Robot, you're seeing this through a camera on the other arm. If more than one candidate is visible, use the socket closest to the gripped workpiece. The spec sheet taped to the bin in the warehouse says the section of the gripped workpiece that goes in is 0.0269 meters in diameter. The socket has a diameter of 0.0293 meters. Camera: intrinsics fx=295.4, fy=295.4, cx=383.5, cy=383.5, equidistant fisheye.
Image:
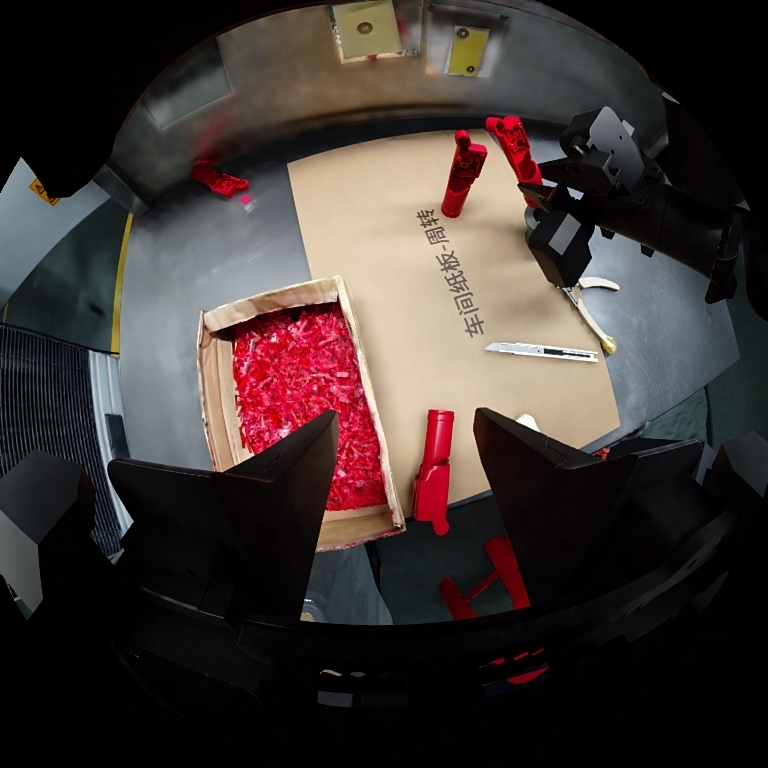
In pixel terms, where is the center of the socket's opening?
(545,214)

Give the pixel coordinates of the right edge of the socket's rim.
(557,213)

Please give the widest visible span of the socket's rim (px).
25

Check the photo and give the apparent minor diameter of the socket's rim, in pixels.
20

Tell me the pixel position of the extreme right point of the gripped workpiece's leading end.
(547,198)

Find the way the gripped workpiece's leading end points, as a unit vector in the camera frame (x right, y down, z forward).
[0.58, 0.12, 0.80]

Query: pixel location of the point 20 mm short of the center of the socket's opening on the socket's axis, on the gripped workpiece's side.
(543,204)

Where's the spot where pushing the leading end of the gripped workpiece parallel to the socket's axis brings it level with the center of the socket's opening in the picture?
(537,207)

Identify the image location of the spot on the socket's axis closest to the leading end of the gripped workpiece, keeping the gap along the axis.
(544,207)

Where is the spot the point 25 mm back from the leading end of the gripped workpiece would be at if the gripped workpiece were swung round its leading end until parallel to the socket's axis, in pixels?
(533,186)

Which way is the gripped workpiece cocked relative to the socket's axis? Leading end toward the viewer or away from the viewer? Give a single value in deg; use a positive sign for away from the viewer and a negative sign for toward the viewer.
-2

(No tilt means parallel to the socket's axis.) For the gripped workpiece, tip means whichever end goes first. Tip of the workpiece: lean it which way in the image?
Left

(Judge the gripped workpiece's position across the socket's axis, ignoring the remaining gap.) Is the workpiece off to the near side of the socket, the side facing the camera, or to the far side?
far
